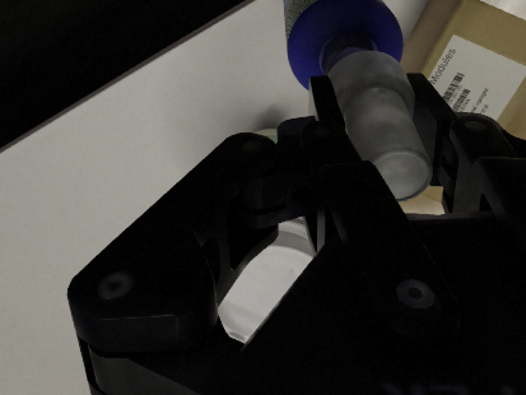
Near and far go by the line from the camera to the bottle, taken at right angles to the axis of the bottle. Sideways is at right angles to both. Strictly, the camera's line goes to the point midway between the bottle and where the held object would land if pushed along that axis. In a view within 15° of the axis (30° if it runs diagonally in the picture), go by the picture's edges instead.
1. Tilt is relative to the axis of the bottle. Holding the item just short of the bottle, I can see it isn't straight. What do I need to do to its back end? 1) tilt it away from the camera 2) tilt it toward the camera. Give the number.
2
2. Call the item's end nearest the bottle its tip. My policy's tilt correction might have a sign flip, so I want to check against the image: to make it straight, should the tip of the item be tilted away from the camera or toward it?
The tip should be tilted away from the camera.
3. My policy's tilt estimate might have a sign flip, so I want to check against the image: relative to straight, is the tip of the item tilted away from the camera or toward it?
The tip is tilted toward the camera.
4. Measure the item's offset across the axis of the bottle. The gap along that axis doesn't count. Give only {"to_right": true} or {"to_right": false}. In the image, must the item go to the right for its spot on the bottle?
{"to_right": false}
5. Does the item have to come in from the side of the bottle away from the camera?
No
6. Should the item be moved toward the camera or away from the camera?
away from the camera
